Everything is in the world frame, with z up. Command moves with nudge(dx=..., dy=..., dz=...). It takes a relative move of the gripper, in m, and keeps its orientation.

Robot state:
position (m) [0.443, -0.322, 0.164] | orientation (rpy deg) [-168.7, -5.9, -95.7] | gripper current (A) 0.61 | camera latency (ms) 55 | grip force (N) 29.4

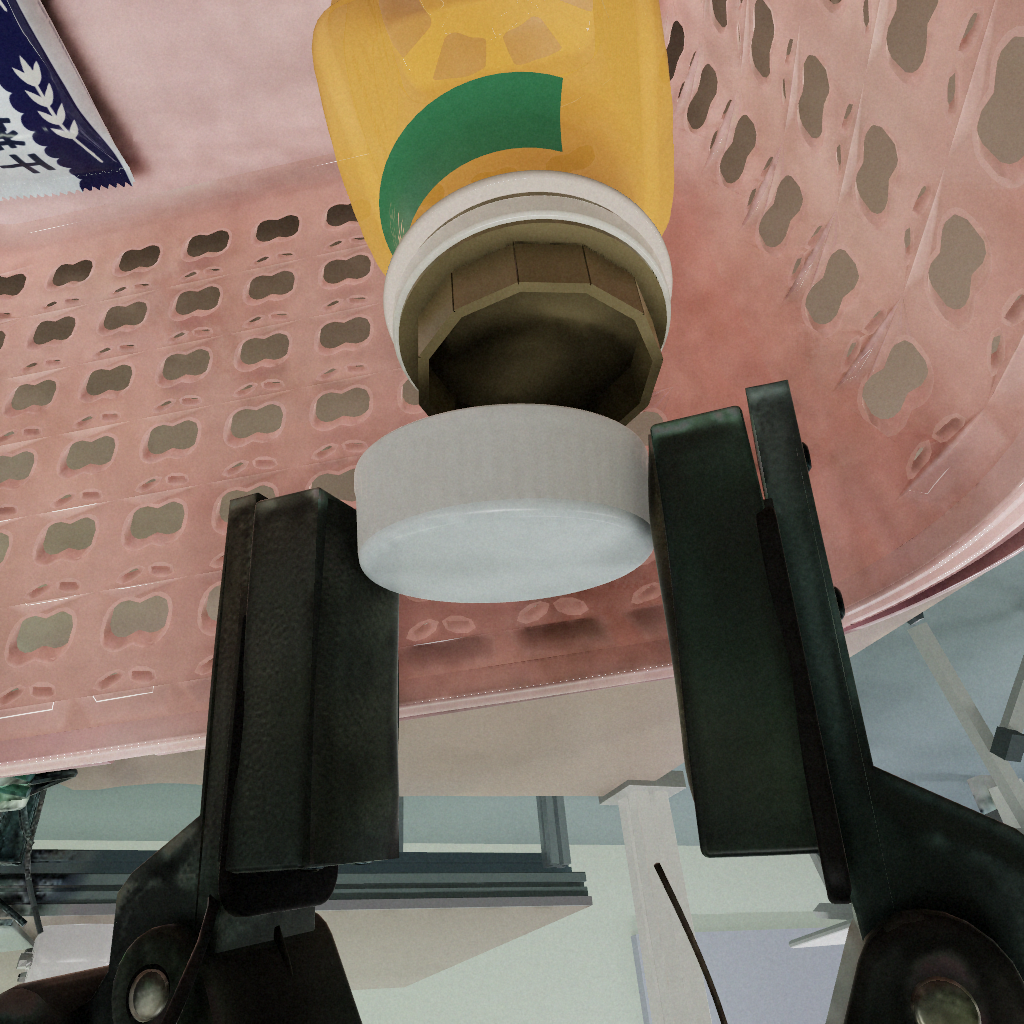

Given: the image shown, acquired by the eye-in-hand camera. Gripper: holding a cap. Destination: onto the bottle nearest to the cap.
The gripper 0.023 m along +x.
nudge(dx=0.023, dy=0.000, dz=0.000)
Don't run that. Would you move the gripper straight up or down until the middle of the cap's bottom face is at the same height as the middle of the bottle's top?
nudge(dx=0.000, dy=0.000, dz=-0.010)
